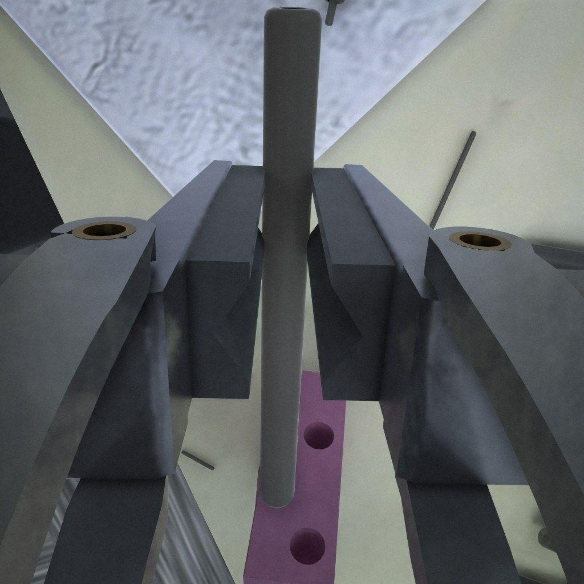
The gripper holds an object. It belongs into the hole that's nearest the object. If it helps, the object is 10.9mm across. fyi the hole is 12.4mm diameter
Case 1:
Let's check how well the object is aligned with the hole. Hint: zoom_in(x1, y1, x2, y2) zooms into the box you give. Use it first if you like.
zoom_in(150, 344, 390, 584)
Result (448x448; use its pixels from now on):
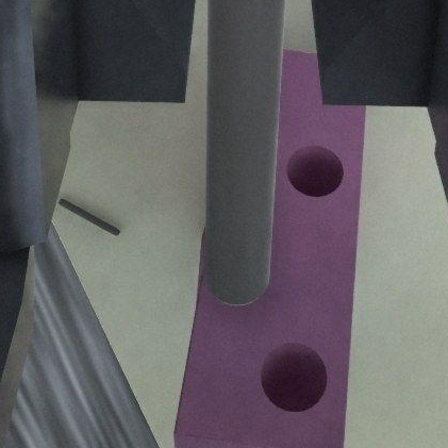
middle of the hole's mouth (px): (293, 376)
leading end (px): (237, 282)
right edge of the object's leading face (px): (268, 285)
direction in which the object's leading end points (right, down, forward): [-0.04, 0.86, 0.52]
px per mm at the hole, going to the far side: 5.5
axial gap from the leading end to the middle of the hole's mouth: 28 mm
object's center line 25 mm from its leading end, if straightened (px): (240, 212)
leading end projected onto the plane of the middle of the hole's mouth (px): (234, 346)
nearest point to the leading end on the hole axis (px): (303, 315)

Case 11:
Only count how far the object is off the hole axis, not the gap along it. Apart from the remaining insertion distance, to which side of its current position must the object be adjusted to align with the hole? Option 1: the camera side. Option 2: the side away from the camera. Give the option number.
1

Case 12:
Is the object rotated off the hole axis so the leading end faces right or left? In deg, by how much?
right, 1.4 degrees

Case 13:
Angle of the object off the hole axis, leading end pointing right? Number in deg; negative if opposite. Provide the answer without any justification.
1.4

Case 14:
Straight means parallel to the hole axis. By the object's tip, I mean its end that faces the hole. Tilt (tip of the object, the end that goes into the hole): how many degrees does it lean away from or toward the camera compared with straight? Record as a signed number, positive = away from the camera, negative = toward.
-14.4°

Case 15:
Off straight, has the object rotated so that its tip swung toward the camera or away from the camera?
Toward the camera
